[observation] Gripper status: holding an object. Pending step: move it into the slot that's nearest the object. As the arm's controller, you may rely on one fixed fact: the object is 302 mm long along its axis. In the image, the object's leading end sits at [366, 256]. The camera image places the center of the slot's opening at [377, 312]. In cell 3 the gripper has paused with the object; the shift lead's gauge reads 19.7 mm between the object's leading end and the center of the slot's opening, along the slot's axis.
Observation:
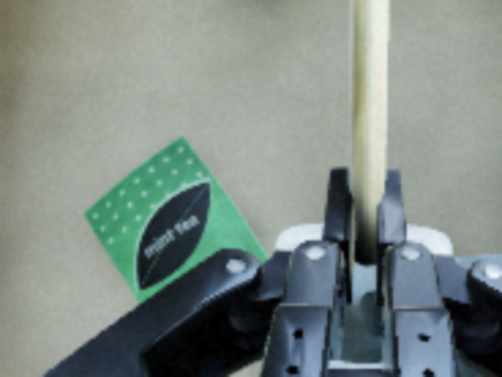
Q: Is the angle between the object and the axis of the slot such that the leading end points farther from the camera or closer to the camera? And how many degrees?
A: closer, 7.9°
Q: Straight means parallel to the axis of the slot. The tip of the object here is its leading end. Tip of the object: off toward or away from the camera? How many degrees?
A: Toward, 7.9°
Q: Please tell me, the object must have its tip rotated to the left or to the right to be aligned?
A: To the right.
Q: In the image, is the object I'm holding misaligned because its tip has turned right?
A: No
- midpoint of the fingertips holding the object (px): [365, 195]
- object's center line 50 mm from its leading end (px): [368, 82]
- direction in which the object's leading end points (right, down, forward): [-0.01, 0.95, 0.32]
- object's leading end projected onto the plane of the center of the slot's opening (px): [369, 312]
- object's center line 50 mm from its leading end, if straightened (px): [355, 86]
